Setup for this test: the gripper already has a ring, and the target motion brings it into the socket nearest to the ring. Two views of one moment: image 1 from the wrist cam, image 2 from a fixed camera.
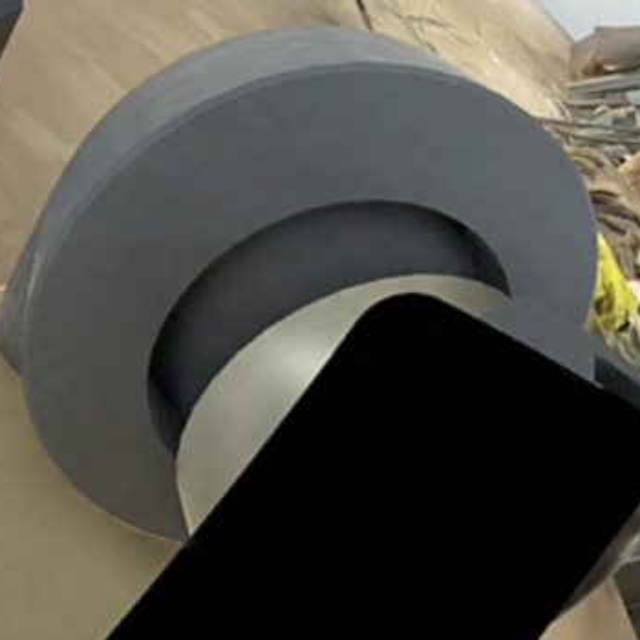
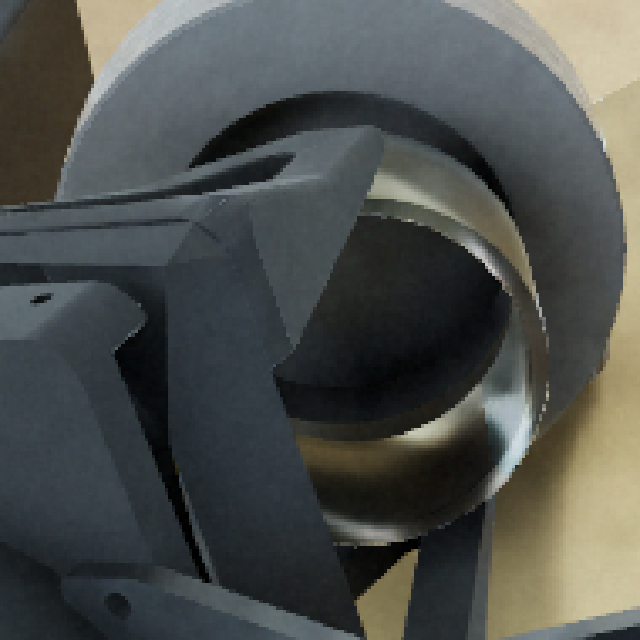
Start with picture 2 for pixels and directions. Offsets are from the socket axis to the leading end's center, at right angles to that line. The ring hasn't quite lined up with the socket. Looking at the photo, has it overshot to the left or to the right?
It has overshot to the right.
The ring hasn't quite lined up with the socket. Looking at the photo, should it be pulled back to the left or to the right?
It should be pulled back to the left.
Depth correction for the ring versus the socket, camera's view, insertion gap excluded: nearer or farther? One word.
nearer
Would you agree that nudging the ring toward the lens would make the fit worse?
No
